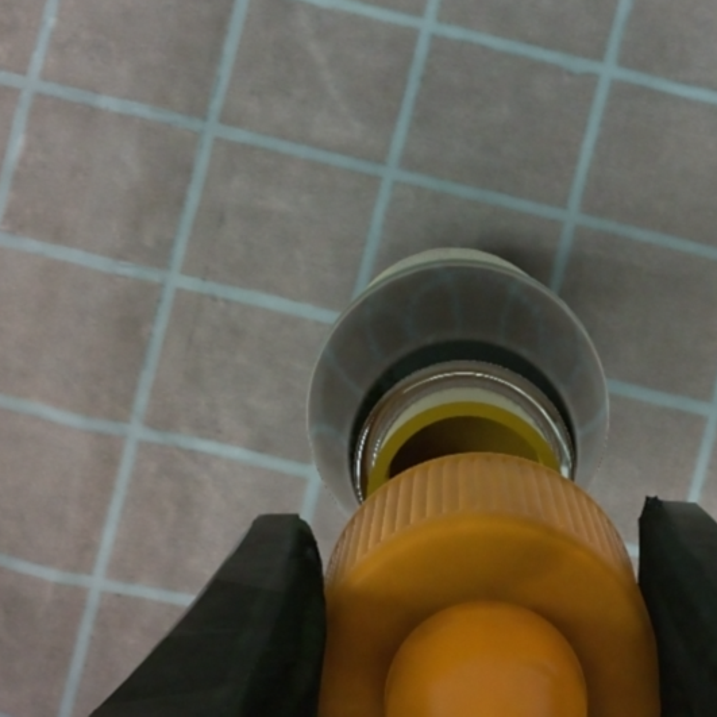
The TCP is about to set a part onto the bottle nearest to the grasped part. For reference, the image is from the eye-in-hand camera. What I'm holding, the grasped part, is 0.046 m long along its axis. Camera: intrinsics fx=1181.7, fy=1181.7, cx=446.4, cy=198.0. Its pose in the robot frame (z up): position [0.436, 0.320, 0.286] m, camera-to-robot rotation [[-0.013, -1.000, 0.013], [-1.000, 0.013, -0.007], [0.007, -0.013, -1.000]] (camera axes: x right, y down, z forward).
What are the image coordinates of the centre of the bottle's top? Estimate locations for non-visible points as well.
[466, 501]
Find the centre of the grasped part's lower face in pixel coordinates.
[479, 606]
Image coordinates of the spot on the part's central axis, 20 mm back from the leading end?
[487, 701]
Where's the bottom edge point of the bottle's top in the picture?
[466, 602]
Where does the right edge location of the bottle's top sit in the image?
[566, 501]
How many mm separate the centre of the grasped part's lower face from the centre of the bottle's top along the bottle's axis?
Can't tell exactly when looking along the axis: probably 29 to 45 mm. A look from the side would settle it.
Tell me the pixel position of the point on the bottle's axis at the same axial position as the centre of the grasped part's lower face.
[473, 581]
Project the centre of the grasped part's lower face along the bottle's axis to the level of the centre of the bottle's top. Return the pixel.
[470, 521]
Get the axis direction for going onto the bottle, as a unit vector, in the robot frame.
[0.00, 0.00, -1.00]
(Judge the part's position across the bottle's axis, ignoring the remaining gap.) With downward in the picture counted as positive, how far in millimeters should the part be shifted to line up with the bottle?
-2.5 mm
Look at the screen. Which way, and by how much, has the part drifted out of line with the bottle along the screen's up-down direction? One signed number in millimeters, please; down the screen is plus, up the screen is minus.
+2.5 mm
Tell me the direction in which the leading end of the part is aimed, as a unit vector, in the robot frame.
[0.06, 0.00, -1.00]
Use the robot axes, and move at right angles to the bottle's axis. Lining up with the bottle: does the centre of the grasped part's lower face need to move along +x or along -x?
+x
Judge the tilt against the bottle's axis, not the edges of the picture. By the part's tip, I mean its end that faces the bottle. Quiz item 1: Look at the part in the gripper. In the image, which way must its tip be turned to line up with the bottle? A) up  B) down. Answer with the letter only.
B
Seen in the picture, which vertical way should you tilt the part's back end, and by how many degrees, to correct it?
Up, 3.2°
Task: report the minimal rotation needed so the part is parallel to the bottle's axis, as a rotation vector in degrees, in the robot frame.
[0, 3, 0]
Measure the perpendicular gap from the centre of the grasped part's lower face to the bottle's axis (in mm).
2.6 mm
